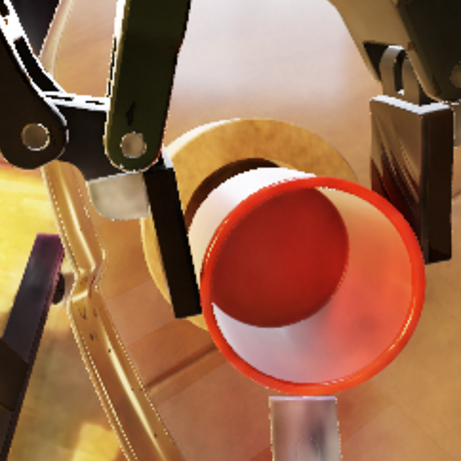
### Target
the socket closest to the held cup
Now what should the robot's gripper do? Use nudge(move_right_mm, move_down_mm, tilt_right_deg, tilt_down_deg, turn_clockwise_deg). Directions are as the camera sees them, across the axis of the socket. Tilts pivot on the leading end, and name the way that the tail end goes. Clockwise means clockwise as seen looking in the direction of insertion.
nudge(1.9, -1.3, -1, -1, 0)

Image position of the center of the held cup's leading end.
(269, 250)

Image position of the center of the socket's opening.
(255, 231)

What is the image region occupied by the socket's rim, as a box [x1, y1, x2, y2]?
[182, 158, 329, 302]

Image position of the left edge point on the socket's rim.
(182, 231)

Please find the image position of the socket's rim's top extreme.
(257, 157)

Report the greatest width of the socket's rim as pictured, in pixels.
148 px

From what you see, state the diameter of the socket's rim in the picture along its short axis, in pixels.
144 px

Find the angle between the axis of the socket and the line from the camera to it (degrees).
18°

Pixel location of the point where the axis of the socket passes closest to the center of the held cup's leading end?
(275, 246)

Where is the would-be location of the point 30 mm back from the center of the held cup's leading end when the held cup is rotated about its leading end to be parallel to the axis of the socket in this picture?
(304, 279)

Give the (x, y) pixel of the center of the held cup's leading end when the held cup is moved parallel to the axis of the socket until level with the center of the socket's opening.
(250, 234)
